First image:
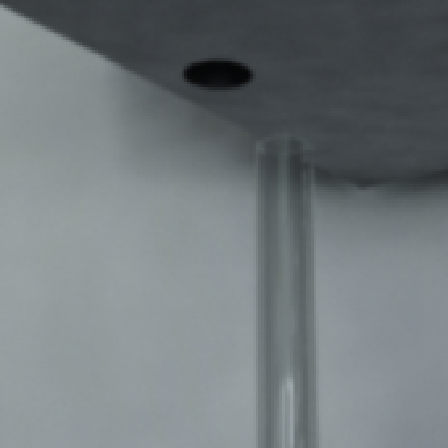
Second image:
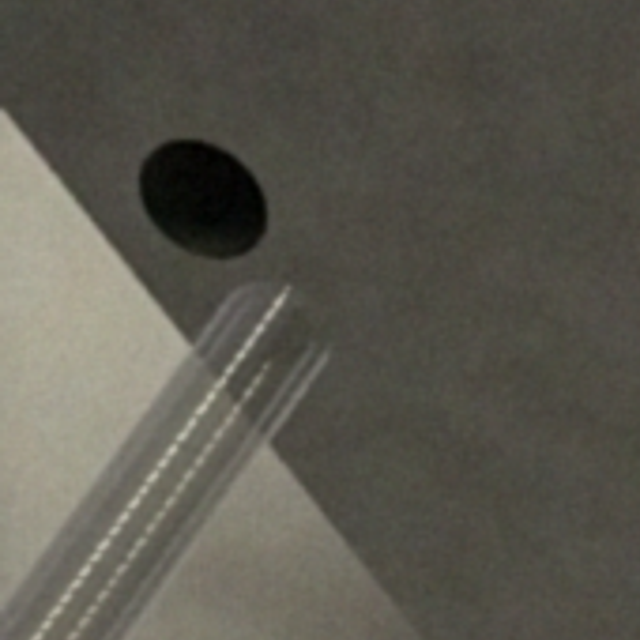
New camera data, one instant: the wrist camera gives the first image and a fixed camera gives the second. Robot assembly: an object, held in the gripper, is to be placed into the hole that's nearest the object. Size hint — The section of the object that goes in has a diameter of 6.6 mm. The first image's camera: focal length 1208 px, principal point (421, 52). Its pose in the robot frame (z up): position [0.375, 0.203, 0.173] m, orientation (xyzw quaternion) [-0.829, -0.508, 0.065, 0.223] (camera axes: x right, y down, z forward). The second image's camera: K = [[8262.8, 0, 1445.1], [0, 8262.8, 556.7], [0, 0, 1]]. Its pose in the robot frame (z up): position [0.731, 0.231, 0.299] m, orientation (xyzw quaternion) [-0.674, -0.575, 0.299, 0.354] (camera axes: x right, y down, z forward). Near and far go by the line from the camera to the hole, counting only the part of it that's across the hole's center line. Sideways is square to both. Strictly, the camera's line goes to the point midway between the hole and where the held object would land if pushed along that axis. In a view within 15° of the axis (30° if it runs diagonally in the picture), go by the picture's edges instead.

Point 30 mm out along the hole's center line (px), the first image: (211, 327)
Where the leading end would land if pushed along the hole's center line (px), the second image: (329, 259)
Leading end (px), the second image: (276, 330)
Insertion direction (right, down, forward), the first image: [-0.05, -0.90, 0.43]
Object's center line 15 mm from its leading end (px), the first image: (285, 268)
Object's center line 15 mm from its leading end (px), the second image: (173, 472)
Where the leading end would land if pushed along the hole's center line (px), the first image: (283, 84)
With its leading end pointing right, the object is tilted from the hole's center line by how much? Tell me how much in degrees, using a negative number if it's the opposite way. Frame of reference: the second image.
-1
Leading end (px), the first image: (283, 144)
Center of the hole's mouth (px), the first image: (218, 74)
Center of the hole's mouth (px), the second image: (203, 199)
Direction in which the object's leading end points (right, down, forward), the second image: [0.27, -0.55, 0.79]
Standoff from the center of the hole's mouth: 8 mm
